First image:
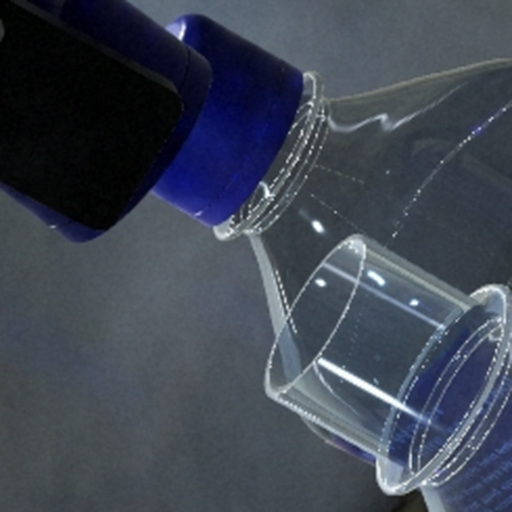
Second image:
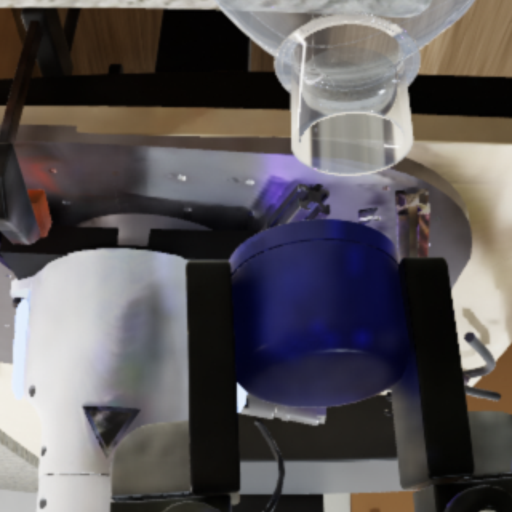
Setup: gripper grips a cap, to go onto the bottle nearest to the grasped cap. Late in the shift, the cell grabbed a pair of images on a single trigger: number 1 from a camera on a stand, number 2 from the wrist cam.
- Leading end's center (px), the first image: [139, 151]
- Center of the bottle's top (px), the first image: [315, 315]
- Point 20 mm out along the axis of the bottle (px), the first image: [190, 244]
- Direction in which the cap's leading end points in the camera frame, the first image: [0.73, 0.57, 0.38]
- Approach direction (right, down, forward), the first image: [0.81, 0.48, 0.33]
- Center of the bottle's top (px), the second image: [352, 143]
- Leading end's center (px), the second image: [313, 266]
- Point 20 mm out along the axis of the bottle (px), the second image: [356, 230]
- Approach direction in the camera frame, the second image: [-0.02, -0.83, 0.55]
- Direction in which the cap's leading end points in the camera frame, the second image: [-0.08, -0.76, 0.64]
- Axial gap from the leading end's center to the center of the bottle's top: 30.5 mm
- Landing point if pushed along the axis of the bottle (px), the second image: [310, 125]
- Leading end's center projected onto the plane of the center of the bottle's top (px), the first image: [328, 260]
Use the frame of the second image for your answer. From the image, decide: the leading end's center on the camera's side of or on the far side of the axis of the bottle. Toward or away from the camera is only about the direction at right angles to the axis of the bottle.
Camera's side
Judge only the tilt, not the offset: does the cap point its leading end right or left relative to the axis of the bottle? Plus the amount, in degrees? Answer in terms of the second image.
4 degrees left
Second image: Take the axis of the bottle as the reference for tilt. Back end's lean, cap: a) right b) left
a
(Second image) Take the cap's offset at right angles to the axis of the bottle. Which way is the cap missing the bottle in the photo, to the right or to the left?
It's missing it to the left.
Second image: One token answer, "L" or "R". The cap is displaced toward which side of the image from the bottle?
L
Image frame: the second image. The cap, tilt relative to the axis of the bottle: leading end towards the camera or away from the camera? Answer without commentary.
Away
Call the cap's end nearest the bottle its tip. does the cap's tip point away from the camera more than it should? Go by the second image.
yes
